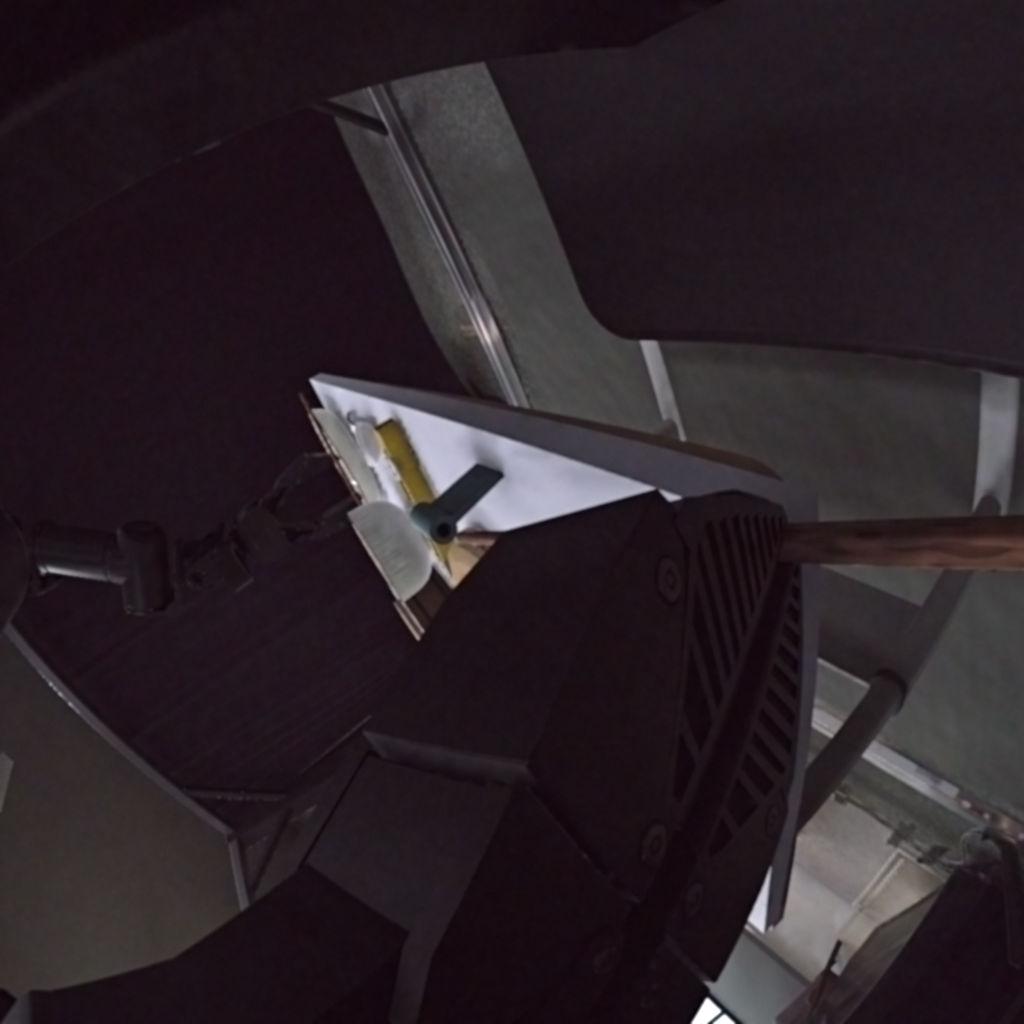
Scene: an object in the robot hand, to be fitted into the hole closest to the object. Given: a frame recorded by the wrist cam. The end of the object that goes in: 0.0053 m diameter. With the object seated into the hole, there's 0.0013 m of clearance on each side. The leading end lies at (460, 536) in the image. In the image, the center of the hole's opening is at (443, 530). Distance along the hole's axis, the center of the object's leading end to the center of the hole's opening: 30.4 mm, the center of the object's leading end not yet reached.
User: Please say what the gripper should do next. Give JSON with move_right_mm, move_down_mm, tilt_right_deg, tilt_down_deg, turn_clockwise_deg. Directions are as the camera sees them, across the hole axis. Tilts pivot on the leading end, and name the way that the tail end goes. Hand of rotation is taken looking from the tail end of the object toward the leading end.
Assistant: {"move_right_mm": 3.4, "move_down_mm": 5.7, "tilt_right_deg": -2, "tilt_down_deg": 15, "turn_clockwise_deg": 0}
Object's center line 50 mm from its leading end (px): (518, 538)
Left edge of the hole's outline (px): (436, 531)
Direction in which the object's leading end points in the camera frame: [-0.48, 0.03, 0.88]
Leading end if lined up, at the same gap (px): (468, 548)
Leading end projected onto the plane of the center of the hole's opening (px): (436, 519)
